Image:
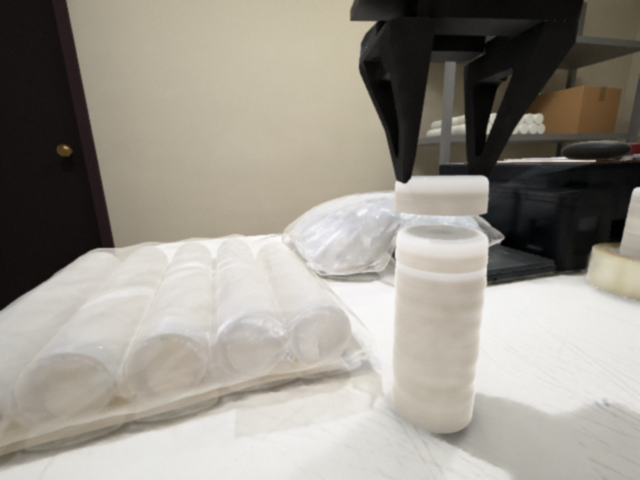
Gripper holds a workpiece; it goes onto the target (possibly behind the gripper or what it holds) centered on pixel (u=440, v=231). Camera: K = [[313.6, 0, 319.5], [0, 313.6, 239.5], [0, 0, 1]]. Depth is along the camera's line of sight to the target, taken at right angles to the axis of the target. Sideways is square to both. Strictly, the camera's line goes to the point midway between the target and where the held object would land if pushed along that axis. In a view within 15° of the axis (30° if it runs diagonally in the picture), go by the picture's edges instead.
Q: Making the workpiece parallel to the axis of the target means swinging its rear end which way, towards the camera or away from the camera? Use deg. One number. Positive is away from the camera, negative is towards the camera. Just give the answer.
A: -3
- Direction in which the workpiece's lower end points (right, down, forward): [0.01, 0.98, 0.20]
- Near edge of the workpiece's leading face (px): [437, 215]
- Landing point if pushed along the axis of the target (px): [437, 229]
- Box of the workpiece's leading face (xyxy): [393, 206, 486, 216]
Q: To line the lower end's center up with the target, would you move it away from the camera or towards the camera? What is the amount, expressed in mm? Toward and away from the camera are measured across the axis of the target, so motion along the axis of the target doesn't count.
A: Hard to tell from this view: somewhere between 10.0 mm towards and 3.0 mm away. I'd look again from closer, or from another side.
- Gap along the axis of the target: 12.3 mm
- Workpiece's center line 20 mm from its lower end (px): [440, 177]
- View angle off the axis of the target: 78°
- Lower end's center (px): [438, 210]
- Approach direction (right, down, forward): [0.03, 0.97, 0.24]
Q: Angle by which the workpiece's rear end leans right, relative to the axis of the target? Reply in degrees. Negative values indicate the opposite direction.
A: 0
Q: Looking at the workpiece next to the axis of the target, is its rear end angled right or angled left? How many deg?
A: 0°
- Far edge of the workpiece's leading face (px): [438, 206]
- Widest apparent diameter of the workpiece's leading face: 93 px
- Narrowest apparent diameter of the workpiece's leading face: 10 px
